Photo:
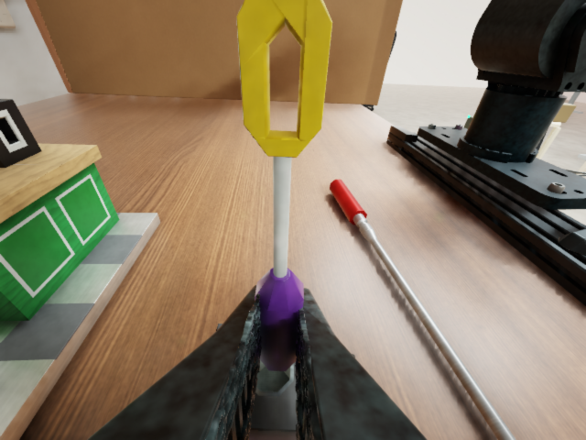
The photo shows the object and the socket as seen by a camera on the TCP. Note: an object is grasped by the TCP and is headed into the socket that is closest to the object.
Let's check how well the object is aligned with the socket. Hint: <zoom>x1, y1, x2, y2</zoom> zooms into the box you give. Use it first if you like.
<zoom>200, 220, 370, 390</zoom>
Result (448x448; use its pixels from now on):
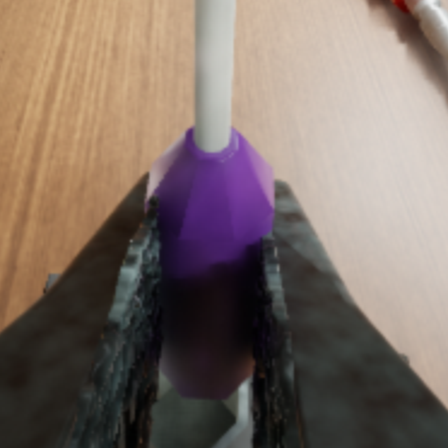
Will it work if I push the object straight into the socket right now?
Not yet. Shift the object 3.1 mm to the left and 1.8 mm toward the viewer. Then slide it straight in.
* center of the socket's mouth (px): [187, 393]
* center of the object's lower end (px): [207, 352]
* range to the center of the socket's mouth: 12.0 cm
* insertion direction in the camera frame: [-0.05, 0.81, 0.58]
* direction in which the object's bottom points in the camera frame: [-0.04, 0.83, 0.56]
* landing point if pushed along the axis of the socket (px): [207, 381]
